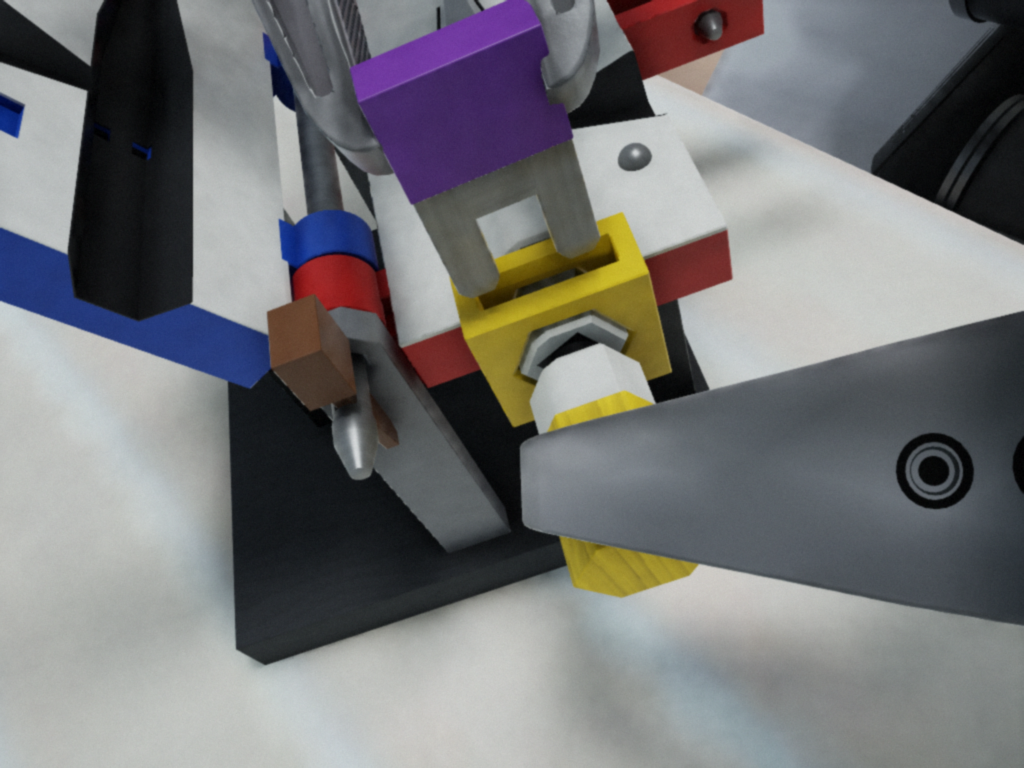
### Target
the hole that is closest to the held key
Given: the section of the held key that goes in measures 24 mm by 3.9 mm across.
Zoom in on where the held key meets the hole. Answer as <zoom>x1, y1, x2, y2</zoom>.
<zoom>340, 0, 790, 450</zoom>
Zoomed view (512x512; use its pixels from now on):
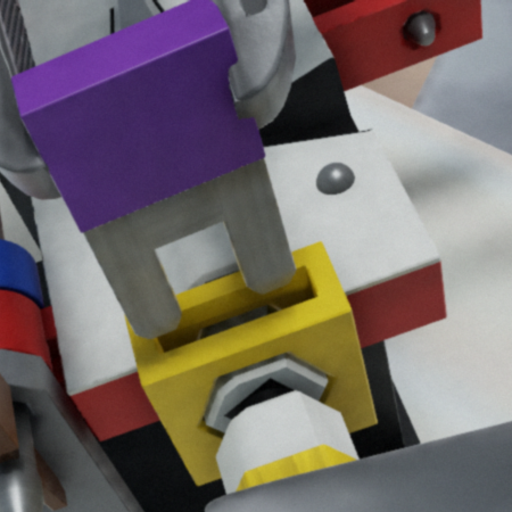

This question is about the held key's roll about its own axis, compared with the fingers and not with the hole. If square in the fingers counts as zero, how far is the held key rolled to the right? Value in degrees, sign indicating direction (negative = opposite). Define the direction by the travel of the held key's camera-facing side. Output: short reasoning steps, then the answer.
Across its leading end, its midline runs from (144, 337) to (291, 278)
Square in the fingers, that would run from (142, 331) to (294, 284)
So it's rolled about 7° to the right
Final answer: 7

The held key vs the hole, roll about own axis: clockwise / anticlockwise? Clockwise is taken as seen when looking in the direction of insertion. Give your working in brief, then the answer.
Across its leading end, its midline runs from (144, 337) to (291, 278)
Matched to the hole, that would run from (143, 335) to (292, 280)
So it's rolled about 2° anticlockwise
Final answer: anticlockwise

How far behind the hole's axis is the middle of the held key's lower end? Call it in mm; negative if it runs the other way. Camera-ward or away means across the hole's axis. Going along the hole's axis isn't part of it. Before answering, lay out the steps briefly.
Leading end at (217, 307), hole at (232, 309)
Gap along the axis ≈ 5.0 mm
Pushed straight in, it lands at (226, 329)
Its miss has a component of 16.4 px toward the viewer
Scale that way ≈ 5.09 px/mm
Offset = 16.4 / 5.09 = 3.2 mm
Final answer: -3.2

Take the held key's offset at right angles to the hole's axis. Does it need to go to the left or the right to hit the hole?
right

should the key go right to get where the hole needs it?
yes

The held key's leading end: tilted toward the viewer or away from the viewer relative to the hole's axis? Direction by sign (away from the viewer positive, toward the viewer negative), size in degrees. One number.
-1
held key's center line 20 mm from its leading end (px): (176, 204)
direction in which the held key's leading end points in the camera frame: [0.28, 0.55, 0.79]
